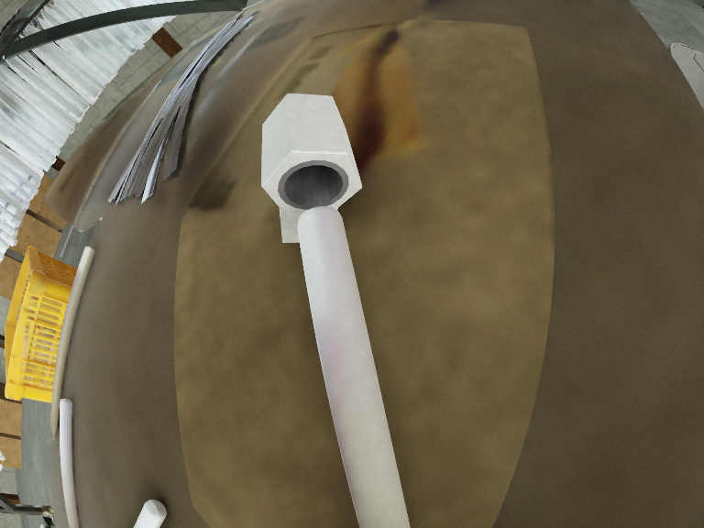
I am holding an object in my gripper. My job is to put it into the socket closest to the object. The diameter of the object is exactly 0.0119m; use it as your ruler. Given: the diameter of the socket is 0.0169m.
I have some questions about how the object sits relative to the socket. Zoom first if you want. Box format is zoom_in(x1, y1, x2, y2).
zoom_in(200, 70, 500, 370)
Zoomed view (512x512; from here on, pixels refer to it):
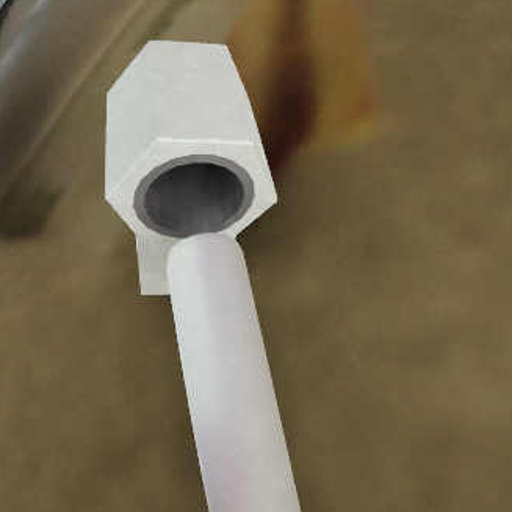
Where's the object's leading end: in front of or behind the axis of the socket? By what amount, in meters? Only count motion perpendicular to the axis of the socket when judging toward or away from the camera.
0.0006 m in front
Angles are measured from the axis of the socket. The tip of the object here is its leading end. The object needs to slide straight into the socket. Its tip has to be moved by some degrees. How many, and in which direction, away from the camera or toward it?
5 degrees, away from the camera.
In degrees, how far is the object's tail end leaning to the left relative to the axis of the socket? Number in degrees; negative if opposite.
-1
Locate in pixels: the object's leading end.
(202, 249)
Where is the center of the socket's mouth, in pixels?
(194, 199)
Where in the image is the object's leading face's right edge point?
(239, 242)
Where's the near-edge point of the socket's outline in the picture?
(188, 163)
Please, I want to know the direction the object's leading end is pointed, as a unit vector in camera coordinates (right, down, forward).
[-0.21, -0.90, 0.37]
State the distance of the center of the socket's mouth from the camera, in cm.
8.8 cm
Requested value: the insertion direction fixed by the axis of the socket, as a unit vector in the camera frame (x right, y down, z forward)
[-0.18, -0.87, 0.46]
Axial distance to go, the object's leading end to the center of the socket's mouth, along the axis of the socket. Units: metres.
0.0111 m
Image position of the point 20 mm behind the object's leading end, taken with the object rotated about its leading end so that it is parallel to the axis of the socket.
(221, 366)
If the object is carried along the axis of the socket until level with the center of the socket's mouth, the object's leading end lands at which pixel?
(194, 197)
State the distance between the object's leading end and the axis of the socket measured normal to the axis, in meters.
0.0007
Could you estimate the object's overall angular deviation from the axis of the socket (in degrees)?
5
